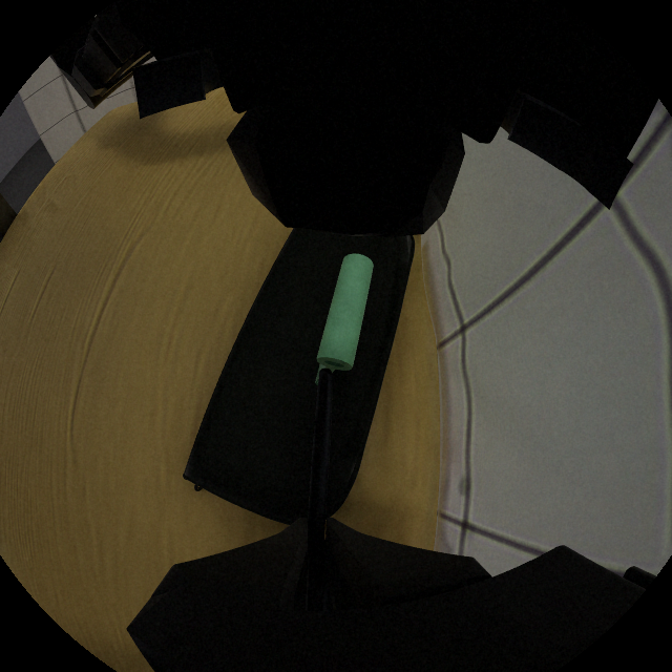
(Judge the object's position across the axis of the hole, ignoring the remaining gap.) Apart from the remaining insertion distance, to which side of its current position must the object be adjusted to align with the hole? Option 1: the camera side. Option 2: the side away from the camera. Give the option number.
2
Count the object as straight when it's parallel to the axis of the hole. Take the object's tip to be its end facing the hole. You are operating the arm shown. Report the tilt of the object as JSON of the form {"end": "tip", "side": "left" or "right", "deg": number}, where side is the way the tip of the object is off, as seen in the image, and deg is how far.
{"end": "tip", "side": "left", "deg": 9}
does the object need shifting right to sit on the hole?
yes
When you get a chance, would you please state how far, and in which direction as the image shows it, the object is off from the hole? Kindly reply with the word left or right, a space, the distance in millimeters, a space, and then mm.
left 3 mm
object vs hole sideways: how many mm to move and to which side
3 mm, right
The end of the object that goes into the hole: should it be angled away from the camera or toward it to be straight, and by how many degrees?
Away from the camera, 16°
